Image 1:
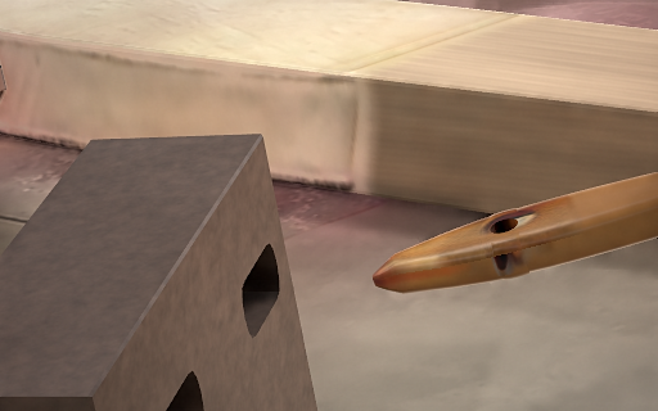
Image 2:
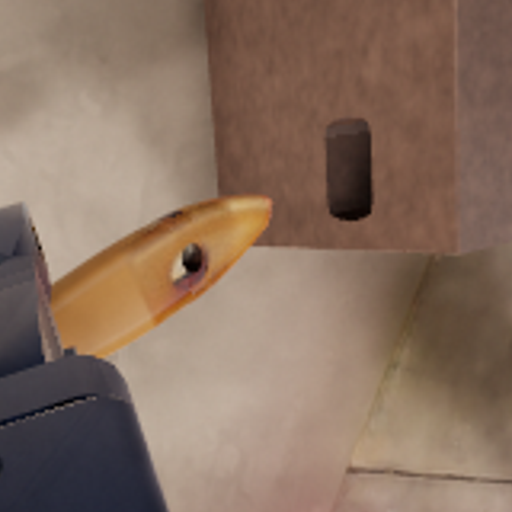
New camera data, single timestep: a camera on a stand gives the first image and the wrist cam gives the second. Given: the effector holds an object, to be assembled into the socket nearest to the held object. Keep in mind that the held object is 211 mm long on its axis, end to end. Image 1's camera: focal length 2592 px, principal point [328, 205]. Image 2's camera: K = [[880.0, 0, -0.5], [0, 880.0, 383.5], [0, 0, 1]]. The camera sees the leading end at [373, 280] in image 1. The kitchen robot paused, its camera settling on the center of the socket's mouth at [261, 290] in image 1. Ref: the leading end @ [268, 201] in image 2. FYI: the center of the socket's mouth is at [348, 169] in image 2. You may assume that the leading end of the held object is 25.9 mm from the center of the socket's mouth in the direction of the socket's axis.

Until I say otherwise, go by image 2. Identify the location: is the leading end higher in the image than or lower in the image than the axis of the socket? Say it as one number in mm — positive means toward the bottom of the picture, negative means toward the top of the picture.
4

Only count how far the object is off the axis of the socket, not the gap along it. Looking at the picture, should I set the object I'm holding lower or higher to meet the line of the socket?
higher

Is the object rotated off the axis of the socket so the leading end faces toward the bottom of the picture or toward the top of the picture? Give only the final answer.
Up

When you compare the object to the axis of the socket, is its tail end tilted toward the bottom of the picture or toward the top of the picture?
Down

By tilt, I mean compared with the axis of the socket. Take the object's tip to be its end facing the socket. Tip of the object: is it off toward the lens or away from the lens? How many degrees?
Away from the lens, 6.8°

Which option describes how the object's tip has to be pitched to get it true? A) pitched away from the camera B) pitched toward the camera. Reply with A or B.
B
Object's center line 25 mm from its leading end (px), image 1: [479, 251]
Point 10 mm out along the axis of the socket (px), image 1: [302, 289]
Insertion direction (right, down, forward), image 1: [-0.95, 0.02, 0.32]
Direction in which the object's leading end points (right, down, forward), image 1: [-0.95, 0.26, 0.15]
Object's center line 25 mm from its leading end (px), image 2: [198, 245]
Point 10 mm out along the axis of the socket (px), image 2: [318, 175]
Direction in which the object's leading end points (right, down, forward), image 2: [0.76, -0.48, 0.44]
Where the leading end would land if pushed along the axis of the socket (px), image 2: [348, 186]
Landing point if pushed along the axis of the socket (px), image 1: [266, 282]

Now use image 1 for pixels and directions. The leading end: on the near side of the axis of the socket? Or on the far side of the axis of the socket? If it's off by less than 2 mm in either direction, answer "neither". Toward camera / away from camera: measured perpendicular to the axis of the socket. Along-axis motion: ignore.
Far side

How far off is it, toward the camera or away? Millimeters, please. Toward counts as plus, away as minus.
-4 mm
